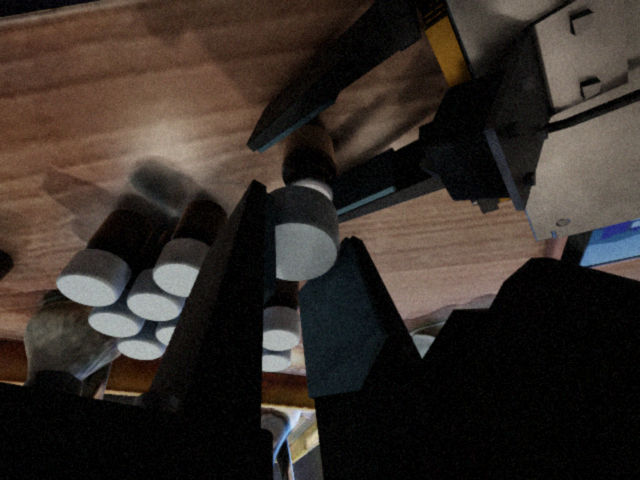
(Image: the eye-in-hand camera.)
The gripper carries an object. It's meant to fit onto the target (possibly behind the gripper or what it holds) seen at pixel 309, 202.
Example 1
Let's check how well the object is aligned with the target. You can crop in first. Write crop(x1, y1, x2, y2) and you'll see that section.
crop(200, 120, 390, 310)
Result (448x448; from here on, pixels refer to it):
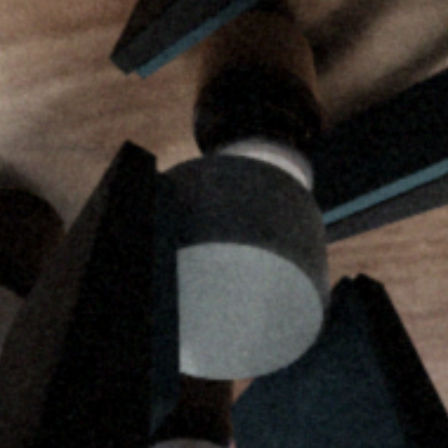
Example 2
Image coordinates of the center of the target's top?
(257, 194)
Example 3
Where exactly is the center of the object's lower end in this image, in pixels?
(228, 235)
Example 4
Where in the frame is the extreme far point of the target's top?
(257, 234)
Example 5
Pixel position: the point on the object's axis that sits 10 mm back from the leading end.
(226, 284)
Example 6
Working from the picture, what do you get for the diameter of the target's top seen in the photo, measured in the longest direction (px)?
101
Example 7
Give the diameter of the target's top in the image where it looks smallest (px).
82
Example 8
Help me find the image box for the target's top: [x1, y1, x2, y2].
[207, 151, 307, 234]
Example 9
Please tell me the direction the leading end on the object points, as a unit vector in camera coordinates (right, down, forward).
[-0.03, -0.69, 0.72]
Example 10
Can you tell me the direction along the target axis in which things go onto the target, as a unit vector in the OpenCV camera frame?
[-0.03, -0.68, 0.74]
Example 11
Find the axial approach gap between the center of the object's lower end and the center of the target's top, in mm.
19.7
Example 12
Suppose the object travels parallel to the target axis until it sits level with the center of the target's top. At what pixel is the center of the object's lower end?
(230, 158)
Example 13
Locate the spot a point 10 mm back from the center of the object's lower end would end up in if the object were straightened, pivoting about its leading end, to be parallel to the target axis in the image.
(226, 283)
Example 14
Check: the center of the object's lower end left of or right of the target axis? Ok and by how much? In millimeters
4.5 mm left
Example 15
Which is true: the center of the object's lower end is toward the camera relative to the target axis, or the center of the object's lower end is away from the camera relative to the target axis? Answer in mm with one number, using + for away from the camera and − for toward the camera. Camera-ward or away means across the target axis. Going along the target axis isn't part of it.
-7.0
